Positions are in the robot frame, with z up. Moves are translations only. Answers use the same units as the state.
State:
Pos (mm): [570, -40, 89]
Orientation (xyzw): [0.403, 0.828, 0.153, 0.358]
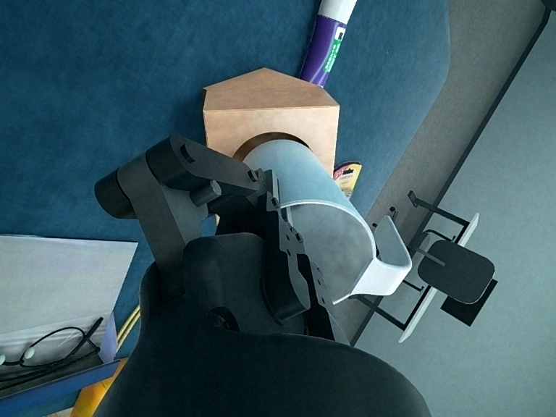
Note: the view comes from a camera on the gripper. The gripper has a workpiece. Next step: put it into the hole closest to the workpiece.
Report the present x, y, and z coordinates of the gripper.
[570, -40, 89]
